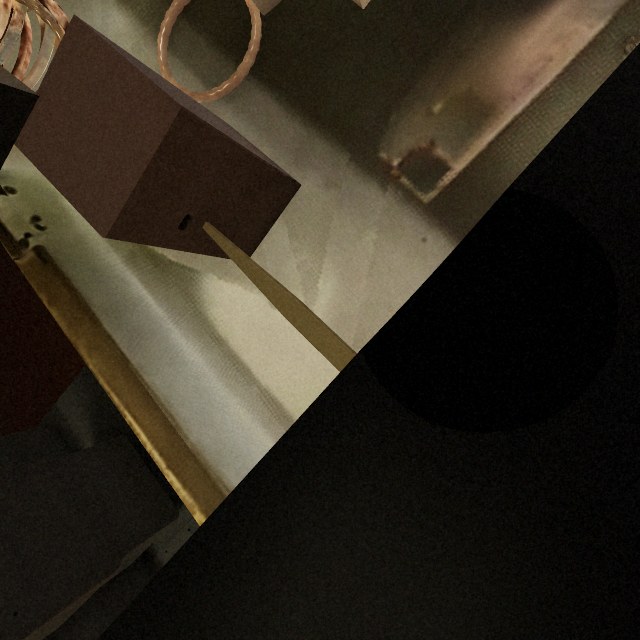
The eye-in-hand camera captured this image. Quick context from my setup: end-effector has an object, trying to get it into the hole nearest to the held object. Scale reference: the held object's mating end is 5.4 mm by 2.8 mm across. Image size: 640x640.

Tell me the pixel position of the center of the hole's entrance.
(185, 222)
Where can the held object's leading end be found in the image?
(205, 225)
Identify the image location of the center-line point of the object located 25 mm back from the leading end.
(256, 273)
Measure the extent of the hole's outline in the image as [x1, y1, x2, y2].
[178, 214, 192, 230]
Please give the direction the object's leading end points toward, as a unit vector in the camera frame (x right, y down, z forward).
[-0.71, -0.67, 0.23]
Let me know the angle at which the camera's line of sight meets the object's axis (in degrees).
57
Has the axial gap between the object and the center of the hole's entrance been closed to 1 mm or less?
No
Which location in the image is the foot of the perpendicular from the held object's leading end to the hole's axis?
(201, 237)
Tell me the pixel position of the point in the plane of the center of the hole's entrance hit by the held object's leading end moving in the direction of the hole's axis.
(189, 209)
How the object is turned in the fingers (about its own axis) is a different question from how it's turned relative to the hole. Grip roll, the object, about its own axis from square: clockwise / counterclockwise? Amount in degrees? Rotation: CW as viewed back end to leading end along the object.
3° counterclockwise
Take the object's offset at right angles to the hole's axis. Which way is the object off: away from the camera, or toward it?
toward
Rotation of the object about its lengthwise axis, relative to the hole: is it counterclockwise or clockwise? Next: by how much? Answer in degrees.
2° counterclockwise
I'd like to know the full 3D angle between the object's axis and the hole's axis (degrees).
1
